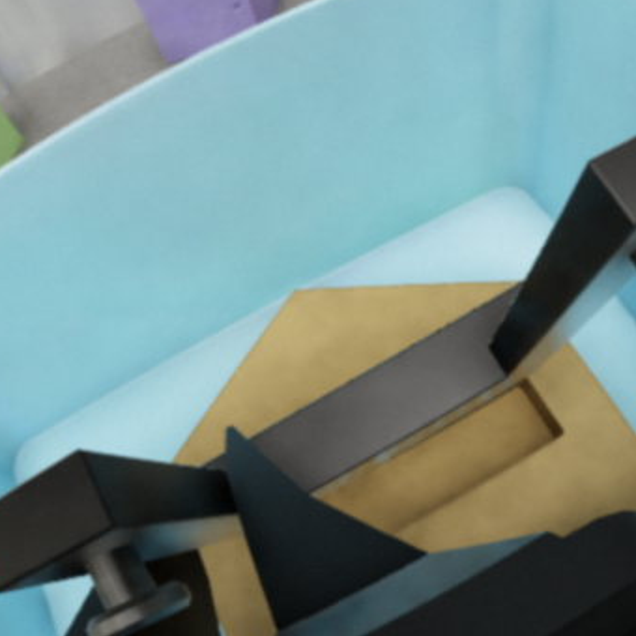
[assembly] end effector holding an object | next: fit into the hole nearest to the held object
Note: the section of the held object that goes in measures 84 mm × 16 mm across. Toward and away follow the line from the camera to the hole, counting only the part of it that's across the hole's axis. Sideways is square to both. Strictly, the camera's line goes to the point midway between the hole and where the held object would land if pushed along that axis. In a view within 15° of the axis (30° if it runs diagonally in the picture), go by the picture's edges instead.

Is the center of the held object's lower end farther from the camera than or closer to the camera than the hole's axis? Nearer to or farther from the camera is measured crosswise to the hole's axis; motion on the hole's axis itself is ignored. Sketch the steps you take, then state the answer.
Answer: Leading end at x=382, y=427, hole at x=402, y=483
Gap along the axis ≈ 10.7 mm
Pushed straight in, it lands at x=388, y=439
Its miss has a component of 46.4 px farther from the camera
Scale that way ≈ 3.55 px/mm
Offset = 46.4 / 3.55 = 13.1 mm
Final answer: Farther
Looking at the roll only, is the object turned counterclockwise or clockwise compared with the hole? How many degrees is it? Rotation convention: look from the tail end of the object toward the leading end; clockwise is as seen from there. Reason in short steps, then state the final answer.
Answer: Across its leading end, its midline runs from x=242, y=506 to x=520, y=345
Matched to the hole, that would run from x=241, y=503 to x=521, y=348
So it's rolled about 1° counterclockwise
Final answer: Counterclockwise, 1°
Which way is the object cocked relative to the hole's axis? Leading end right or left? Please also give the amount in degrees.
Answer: 0°
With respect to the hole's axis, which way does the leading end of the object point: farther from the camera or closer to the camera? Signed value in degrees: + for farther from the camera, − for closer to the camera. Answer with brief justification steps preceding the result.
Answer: If it were straight, the object would be seen about 20° from end-on
It's seen about 6° from end-on
Its tail end leans 20 - 6 = 14° closer to the camera, so its leading end points farther from the camera
Final answer: +14
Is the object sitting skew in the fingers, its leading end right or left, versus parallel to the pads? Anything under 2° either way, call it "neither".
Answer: neither
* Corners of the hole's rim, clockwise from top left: x=240, y=526, x=522, y=370, x=565, y=433, x=272, y=596
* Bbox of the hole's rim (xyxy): [240, 370, 565, 596]
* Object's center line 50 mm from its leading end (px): x=372, y=397
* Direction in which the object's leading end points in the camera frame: [0.06, 0.23, 0.97]
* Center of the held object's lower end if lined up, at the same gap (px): x=397, y=474
